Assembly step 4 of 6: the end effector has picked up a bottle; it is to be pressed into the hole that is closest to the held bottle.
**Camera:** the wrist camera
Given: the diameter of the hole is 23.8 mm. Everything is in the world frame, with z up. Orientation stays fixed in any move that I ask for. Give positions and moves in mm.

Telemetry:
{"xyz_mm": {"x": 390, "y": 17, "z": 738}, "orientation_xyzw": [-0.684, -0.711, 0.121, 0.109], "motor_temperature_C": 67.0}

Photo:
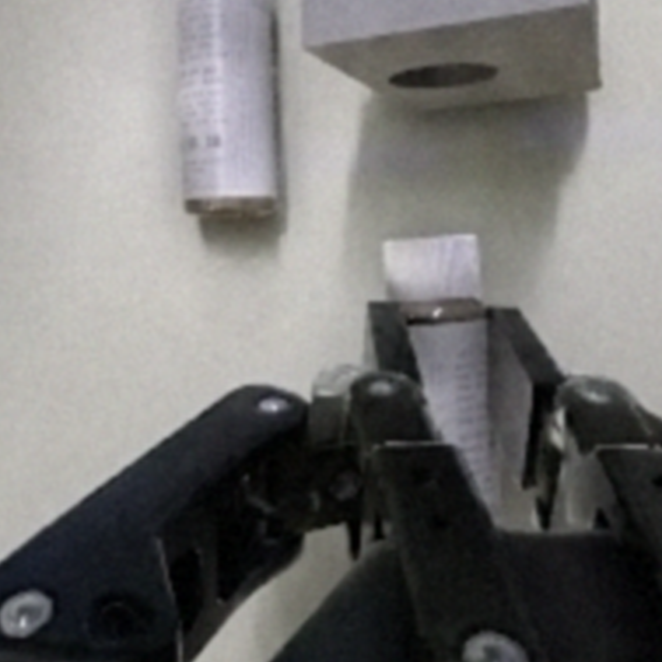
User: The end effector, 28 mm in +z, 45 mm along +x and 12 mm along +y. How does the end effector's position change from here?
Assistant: {"x": 45, "y": 12, "z": 28}
